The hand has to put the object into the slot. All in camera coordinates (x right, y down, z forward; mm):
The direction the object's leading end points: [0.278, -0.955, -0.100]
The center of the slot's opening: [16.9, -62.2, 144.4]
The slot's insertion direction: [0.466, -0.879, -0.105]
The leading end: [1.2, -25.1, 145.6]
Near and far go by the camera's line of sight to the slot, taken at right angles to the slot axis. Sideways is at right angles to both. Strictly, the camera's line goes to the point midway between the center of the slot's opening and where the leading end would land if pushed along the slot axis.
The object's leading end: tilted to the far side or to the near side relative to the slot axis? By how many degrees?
far side, 1°
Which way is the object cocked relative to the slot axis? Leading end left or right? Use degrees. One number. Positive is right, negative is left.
-12
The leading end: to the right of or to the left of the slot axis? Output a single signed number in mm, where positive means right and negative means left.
3.2
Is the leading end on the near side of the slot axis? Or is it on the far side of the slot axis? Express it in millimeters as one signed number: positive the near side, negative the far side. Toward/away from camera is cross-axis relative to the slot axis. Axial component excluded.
3.3
